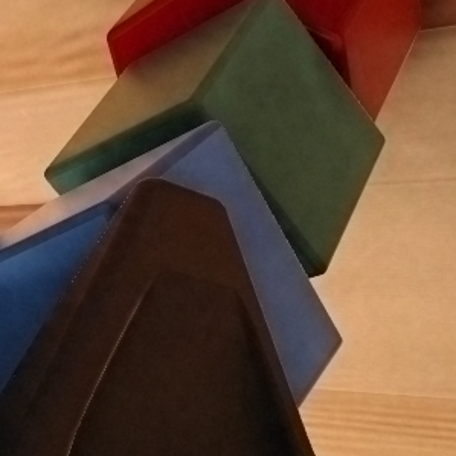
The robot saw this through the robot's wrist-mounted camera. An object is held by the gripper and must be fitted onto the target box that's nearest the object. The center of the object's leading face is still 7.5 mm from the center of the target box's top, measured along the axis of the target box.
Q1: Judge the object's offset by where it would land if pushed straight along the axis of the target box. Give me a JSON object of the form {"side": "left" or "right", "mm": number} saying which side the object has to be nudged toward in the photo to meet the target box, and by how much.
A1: {"side": "left", "mm": 4}
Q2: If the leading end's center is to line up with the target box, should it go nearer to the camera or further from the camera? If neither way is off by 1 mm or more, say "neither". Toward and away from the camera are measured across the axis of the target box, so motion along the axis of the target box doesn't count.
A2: Further
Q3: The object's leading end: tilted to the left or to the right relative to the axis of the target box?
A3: Right
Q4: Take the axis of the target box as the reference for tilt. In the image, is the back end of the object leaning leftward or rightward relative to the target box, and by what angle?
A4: Leftward, 9°
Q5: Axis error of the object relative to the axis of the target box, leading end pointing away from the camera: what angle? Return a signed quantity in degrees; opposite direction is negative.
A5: 14
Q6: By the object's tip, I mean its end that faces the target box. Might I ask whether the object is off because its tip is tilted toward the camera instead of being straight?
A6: No
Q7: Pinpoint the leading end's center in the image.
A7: (188,267)
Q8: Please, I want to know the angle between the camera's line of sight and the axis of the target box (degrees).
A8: 47 deg
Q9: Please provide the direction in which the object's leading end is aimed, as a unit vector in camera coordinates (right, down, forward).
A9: [0.54, -0.35, 0.76]
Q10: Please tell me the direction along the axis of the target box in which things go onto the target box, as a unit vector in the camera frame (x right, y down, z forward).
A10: [0.49, -0.60, 0.63]
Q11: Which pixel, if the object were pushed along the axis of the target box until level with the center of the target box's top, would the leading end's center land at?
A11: (210,229)
